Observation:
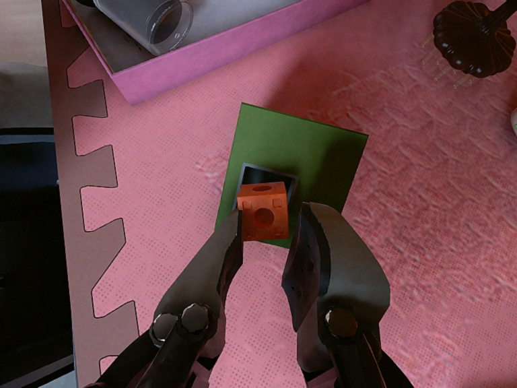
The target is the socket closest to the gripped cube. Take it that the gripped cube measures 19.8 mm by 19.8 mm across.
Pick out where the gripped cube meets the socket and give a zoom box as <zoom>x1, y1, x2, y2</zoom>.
<zoom>190, 140, 330, 280</zoom>
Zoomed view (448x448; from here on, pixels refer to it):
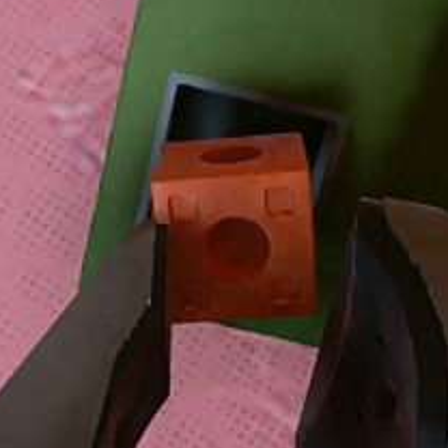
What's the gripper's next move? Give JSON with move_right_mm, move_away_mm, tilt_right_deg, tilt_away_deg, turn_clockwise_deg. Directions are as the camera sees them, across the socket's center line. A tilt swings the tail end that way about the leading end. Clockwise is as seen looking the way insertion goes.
{"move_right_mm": -0.2, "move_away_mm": -3.1, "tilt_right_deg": 0, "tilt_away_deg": -1, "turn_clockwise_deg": 19}
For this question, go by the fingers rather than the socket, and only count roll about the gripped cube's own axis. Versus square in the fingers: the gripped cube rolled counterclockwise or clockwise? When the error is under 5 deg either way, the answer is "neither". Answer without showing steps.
counterclockwise
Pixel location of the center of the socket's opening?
[238, 180]
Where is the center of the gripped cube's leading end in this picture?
[238, 201]
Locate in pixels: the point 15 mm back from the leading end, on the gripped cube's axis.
[236, 236]
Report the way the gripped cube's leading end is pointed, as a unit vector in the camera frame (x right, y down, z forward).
[0.04, -0.27, 0.96]
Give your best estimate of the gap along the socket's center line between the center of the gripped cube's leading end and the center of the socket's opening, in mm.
0.7 mm
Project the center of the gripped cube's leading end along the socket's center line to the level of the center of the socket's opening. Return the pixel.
[238, 200]
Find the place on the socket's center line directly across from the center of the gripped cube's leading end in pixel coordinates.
[238, 181]
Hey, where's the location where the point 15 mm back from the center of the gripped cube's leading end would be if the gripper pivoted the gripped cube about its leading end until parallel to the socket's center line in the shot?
[236, 235]
